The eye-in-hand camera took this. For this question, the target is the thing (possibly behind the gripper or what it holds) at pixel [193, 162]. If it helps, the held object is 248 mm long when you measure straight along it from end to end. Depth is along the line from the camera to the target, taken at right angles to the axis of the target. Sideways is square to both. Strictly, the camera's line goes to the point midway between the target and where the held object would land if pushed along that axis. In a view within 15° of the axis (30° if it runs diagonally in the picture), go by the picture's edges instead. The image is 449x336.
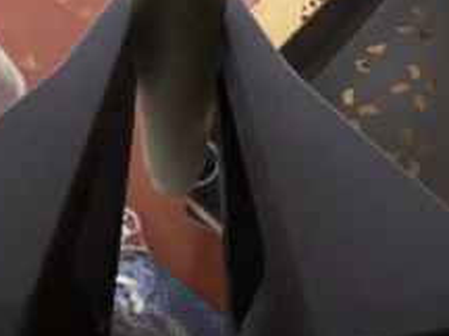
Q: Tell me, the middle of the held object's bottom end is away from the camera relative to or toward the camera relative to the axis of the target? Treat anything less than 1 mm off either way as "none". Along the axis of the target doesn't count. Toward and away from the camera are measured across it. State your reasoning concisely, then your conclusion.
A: Lower end at (174, 177), target at (193, 162)
Gap along the axis ≈ 7.3 mm
Pushed straight in, it lands at (178, 184)
Its miss has a component of 15.0 px toward the camera
Scale that way ≈ 2.86 px/mm
Offset = 15.0 / 2.86 = 5.2 mm
Answer: Toward

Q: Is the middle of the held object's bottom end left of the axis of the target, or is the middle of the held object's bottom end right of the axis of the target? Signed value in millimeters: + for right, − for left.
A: -7.4

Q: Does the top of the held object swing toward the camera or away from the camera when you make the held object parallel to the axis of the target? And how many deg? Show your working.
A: If it were straight, the held object would be seen about 21° from end-on
It's seen about 18° from end-on
Its top leans 21 - 18 = 3° toward the camera, so its lower end points away from the camera
Answer: Away, 3°

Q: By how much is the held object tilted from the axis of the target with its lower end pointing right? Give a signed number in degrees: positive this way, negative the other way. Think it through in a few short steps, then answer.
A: Lower end at (174, 177)
50 mm back along its center line: (175, 111)
If it were straight, that would be at (140, 111)
The difference has a component of 32.4 px right
At about 4.34 px/mm, that's 32.4 / 4.34 = 7.5 mm
Its top leans asin(7.5 / 50) = 9° that way, so its lower end points left
Answer: -9
